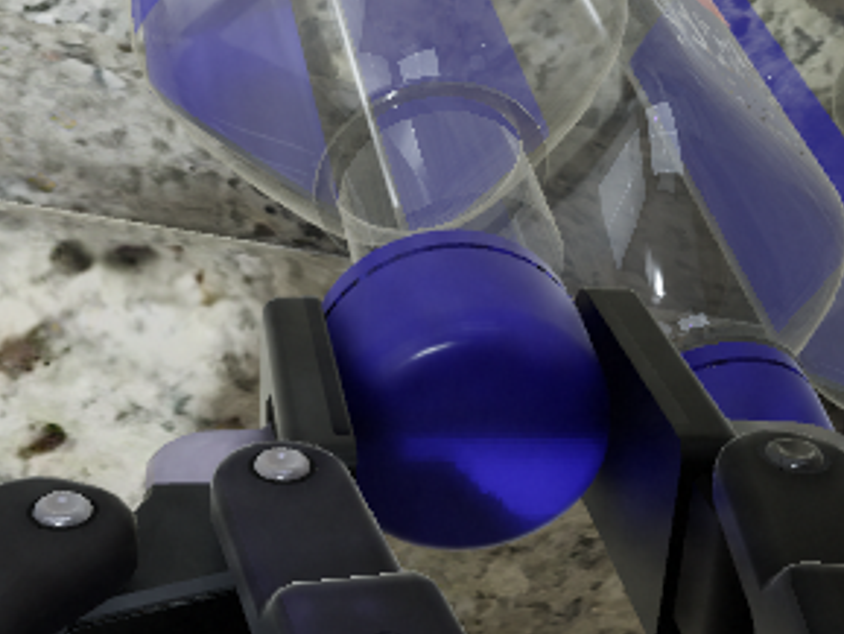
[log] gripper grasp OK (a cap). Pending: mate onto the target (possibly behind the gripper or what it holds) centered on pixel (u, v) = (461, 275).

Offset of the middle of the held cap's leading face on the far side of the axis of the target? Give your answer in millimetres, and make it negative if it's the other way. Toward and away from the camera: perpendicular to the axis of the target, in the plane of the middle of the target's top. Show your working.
Leading end at (441, 347), target at (461, 275)
Gap along the axis ≈ 17.0 mm
Pushed straight on, it lands at (412, 252)
Its miss has a component of 36.6 px towards the camera
Scale that way ≈ 5.93 px/mm
Offset = 36.6 / 5.93 = 6.2 mm
=> -6.2
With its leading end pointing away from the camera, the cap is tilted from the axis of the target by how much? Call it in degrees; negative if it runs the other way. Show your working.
Leading end at (441, 347)
20 mm back along its center line: (473, 451)
If it were straight, that would be at (480, 479)
The difference has a component of 25.3 px towards the camera
At about 6.27 px/mm, that's 25.3 / 6.27 = 4.0 mm
Its back end leans asin(4.0 / 20) = 12° that way, so its leading end points away from the camera
=> 12
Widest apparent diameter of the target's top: 208 px
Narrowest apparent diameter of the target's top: 149 px
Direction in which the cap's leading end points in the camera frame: [-0.01, -0.50, 0.87]
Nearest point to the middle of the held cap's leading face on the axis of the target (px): (493, 370)
